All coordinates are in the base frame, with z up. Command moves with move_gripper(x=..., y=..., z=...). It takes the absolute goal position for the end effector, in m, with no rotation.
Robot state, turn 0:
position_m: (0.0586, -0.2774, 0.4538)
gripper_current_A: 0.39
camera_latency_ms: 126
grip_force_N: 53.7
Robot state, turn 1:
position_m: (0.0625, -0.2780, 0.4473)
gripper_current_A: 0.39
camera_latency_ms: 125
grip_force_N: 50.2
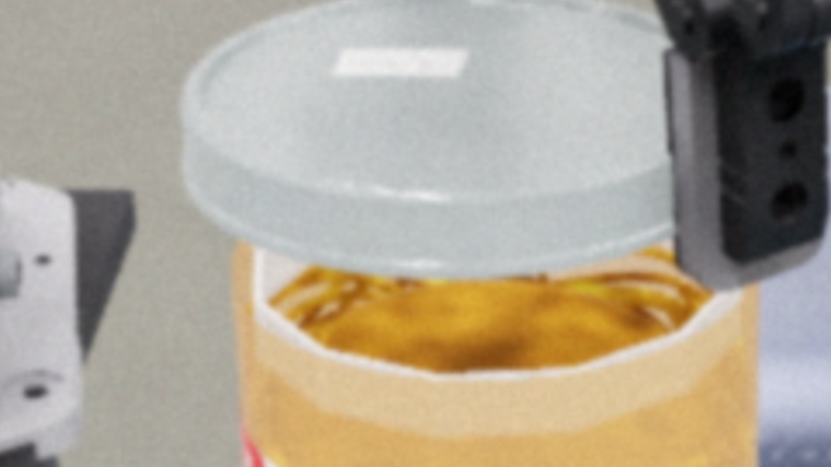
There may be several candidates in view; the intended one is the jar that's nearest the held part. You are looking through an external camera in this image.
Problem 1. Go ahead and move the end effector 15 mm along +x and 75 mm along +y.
move_gripper(x=0.0775, y=-0.2030, z=0.4473)
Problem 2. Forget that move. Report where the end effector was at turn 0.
(0.0586, -0.2774, 0.4538)
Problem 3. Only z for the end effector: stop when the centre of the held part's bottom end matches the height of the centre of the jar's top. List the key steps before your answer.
Now at (0.0625, -0.2780, 0.4473)
Move by (0.0000, 0.0000, -0.0187)
x: 0.0625 + 0.0000 = 0.0625
y: -0.2780 + 0.0000 = -0.2780
z: 0.4473 - 0.0187 = 0.4286
=> move_gripper(x=0.0625, y=-0.2780, z=0.4286)
